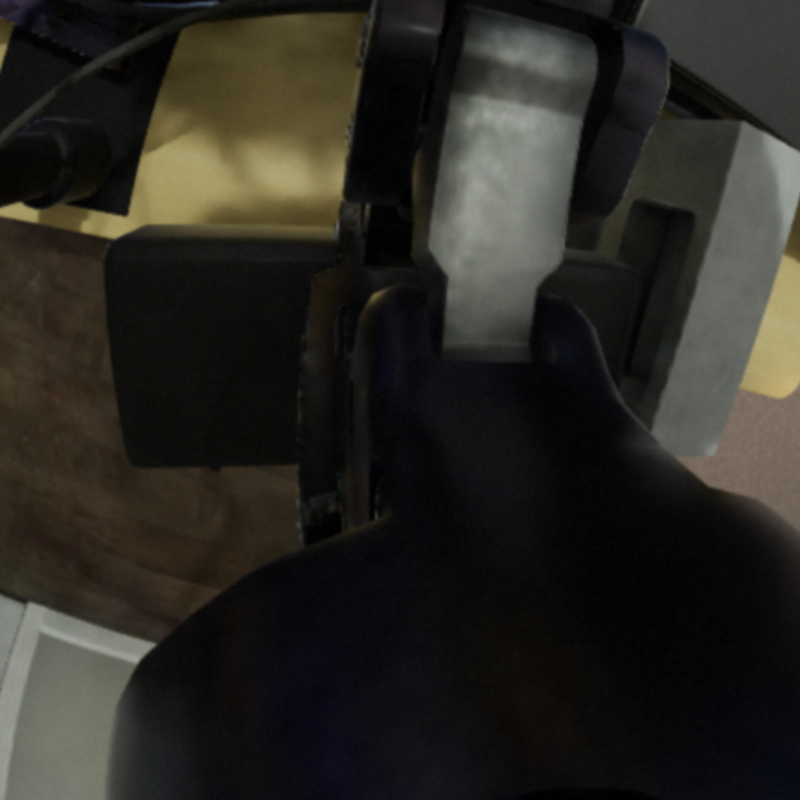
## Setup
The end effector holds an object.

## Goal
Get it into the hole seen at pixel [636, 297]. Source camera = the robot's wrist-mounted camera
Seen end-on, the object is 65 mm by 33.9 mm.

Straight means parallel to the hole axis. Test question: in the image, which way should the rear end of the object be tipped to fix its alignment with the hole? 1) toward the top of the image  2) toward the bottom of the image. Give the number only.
1
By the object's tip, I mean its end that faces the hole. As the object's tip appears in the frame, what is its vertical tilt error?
Tip tilted up
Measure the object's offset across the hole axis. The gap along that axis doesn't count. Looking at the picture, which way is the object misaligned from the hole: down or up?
Down
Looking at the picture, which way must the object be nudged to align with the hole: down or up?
Up
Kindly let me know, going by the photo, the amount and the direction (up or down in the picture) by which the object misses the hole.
Down, 19 mm
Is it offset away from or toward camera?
Away
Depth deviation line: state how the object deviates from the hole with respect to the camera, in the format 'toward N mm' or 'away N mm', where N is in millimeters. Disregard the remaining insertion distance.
away 11 mm
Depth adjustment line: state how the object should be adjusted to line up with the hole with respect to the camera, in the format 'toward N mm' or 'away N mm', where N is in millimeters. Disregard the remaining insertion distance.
toward 11 mm
